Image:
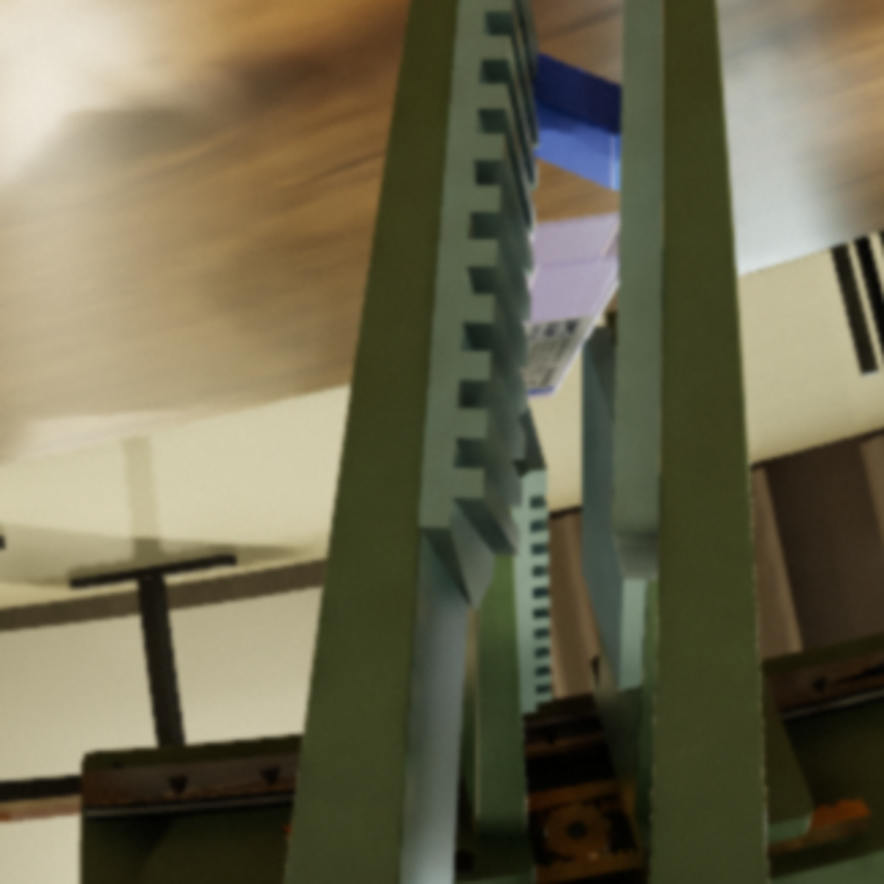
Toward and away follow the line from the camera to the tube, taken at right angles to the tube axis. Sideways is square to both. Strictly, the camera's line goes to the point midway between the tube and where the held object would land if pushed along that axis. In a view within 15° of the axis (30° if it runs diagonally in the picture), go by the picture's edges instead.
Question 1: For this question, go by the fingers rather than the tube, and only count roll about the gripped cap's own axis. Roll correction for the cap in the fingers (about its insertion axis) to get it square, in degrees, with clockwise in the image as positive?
-25°
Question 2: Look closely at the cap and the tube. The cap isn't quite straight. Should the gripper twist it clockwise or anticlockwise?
anticlockwise
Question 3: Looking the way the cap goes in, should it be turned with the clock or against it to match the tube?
Against it
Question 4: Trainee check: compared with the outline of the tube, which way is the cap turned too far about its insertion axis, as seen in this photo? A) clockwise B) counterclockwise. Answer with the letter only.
A
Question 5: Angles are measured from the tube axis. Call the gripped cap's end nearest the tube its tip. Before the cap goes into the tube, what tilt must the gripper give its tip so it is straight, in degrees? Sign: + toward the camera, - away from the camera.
-4°
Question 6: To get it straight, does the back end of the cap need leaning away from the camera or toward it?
Toward the camera
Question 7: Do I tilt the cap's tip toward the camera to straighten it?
No.
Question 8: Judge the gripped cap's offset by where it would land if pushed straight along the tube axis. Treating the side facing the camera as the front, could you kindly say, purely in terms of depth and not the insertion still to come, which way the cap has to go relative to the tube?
Toward the front
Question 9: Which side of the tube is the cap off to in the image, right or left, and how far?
Left, 2 mm
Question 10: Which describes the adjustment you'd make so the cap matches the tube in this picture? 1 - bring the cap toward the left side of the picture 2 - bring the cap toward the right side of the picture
2
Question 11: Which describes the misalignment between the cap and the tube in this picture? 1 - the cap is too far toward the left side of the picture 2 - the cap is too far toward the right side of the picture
1
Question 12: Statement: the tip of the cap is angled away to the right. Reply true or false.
true
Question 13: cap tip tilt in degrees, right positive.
12
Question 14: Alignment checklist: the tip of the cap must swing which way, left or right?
left
